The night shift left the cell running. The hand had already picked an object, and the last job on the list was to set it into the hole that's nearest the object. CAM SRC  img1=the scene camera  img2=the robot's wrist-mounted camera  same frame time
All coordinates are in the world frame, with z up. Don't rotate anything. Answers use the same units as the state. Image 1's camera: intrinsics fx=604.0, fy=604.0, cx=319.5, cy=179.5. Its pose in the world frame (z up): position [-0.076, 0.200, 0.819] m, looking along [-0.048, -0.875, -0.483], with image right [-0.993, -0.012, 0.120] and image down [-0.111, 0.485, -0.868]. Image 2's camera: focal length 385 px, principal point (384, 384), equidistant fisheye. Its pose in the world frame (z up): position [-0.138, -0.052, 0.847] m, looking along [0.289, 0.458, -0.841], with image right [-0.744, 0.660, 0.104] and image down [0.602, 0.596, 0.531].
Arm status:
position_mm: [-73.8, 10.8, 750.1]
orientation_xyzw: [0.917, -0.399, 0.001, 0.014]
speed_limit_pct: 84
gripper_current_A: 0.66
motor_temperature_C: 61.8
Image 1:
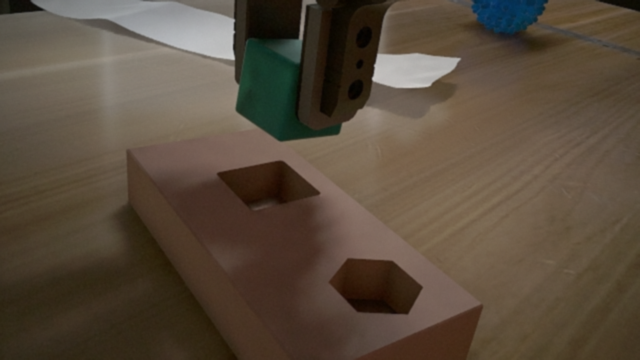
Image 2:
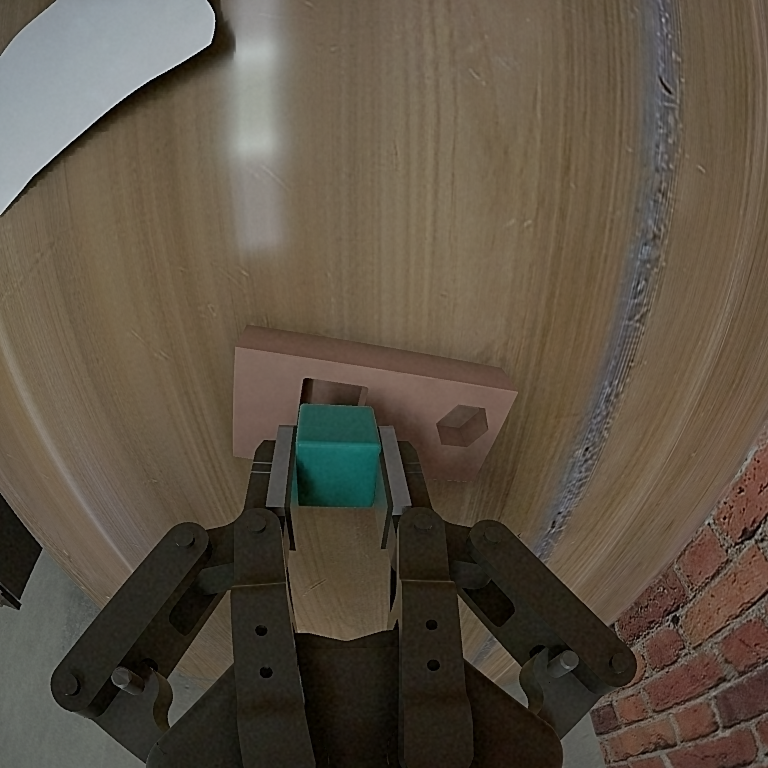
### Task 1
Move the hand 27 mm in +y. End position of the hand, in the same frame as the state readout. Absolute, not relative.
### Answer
[-73.8, 37.8, 750.1]

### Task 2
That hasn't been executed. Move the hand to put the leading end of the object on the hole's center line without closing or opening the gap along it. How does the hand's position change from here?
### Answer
[4.5, 2.0, 0.0]
